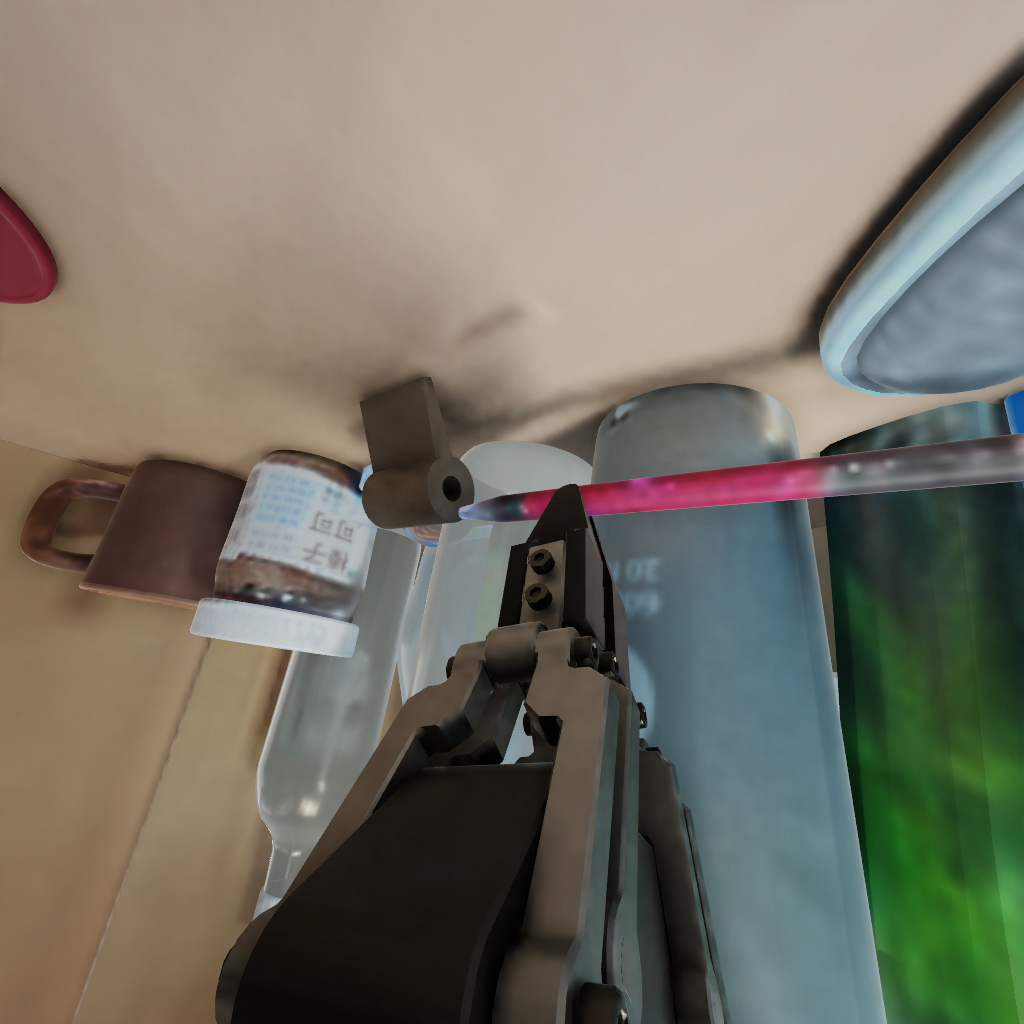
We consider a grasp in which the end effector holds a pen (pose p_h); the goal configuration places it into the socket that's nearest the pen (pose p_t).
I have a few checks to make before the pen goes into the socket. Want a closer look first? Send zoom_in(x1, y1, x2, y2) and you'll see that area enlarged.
zoom_in(420, 440, 540, 560)
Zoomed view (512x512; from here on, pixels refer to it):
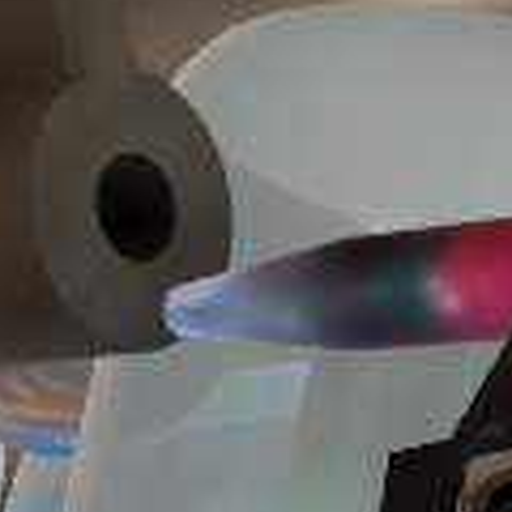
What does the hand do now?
Tilt the pen's rear end 5° toward the viewer, pivoting on its leading end. Shift the pen 9.7 mm toward the top of the picture and 3.1 mm away from the viewer. Then push it straight in.
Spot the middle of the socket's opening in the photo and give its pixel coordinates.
(136, 207)
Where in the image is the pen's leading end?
(179, 311)
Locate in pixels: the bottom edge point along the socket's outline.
(145, 262)
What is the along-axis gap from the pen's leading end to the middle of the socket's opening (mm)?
6.3 mm
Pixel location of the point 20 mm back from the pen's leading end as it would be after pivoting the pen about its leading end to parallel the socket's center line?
(357, 289)
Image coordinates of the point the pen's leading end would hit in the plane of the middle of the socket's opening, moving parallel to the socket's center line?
(129, 317)
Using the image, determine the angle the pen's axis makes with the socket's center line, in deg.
6°
